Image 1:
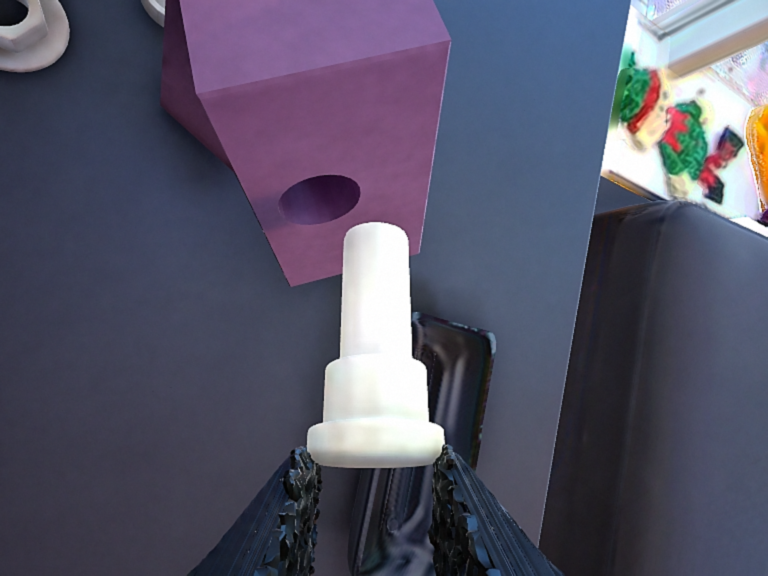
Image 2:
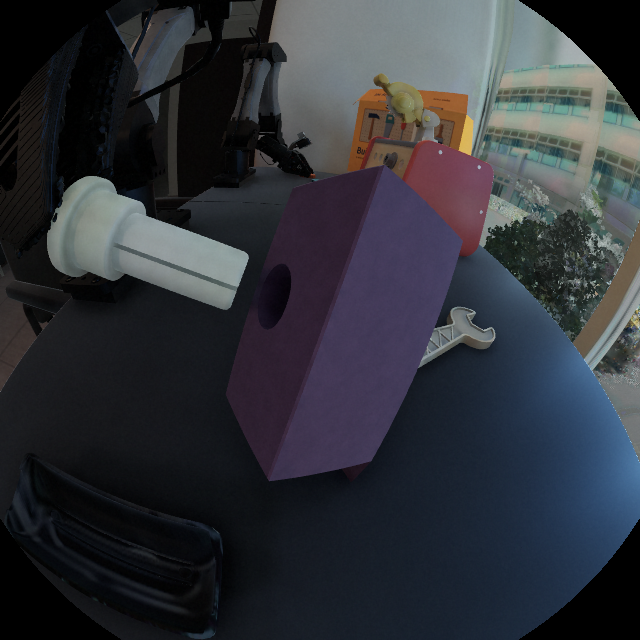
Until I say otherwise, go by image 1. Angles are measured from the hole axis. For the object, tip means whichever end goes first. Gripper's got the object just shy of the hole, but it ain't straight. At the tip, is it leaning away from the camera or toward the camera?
Away

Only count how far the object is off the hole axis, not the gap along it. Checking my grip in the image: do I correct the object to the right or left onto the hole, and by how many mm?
Left, 10.6 mm

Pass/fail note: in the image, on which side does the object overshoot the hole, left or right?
Right

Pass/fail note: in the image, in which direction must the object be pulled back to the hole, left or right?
Left

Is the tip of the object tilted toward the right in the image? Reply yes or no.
yes

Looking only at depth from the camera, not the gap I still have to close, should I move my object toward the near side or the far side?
Toward the far side.
